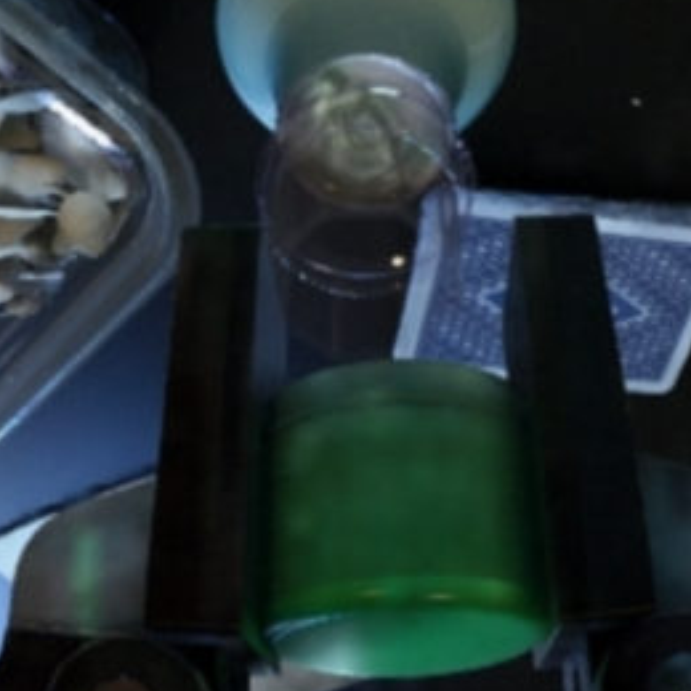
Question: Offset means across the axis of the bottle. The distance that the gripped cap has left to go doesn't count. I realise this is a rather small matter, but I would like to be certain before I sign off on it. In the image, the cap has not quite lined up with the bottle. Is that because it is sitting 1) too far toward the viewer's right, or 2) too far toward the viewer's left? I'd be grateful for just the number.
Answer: 1
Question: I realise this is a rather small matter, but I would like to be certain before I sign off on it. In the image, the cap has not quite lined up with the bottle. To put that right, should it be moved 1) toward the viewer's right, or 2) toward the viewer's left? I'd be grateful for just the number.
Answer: 2
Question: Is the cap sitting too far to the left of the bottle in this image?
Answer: No
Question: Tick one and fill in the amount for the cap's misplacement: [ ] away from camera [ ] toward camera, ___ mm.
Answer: Away from camera, 5.3 mm
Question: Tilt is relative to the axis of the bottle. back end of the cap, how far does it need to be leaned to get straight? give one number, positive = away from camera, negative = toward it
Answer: -17°
